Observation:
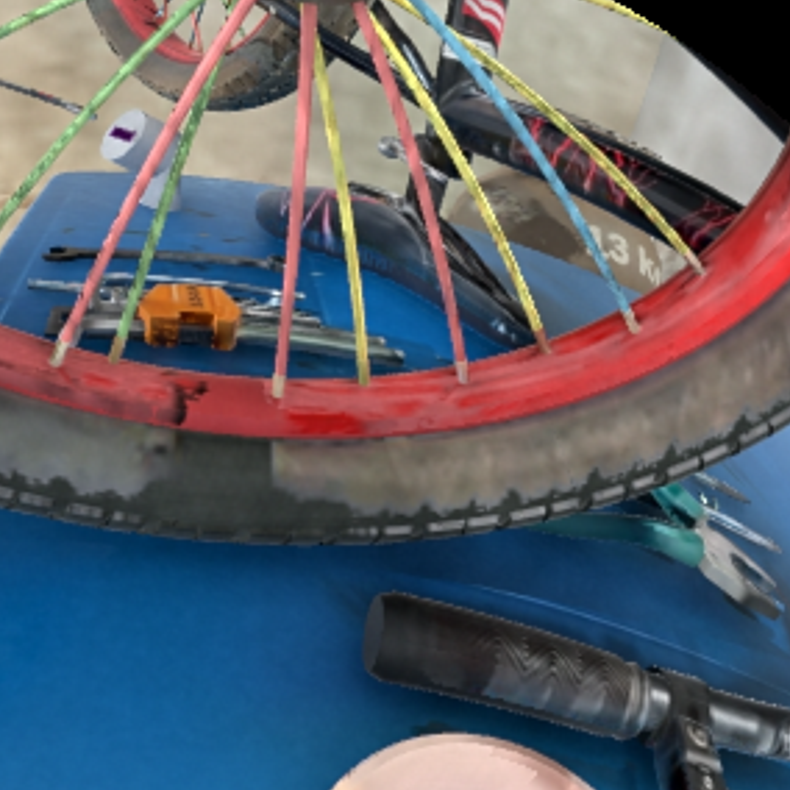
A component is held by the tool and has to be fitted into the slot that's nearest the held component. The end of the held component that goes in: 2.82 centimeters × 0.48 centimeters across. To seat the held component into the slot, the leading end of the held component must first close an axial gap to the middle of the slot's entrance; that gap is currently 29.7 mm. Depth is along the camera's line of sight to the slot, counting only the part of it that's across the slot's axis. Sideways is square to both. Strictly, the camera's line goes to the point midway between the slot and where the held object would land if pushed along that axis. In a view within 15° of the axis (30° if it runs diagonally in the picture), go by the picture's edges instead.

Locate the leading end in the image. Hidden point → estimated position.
(93, 115)

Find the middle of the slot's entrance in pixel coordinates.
(122, 134)

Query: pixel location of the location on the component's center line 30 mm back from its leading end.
(58, 102)

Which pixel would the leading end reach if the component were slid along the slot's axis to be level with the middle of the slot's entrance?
(124, 130)

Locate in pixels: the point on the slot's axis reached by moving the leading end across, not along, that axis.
(90, 119)

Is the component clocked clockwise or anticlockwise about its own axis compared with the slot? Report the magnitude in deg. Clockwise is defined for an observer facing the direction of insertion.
Unclear from this view: probably between 43° clockwise and 3° clockwise. A closer look or another angle would help.

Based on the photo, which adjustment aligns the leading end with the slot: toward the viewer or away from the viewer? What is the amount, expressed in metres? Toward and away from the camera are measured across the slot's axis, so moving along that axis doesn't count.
Unclear from this view: probably between 0.0040 m toward and 0.0170 m away. I'd look again from closer, or from another side.
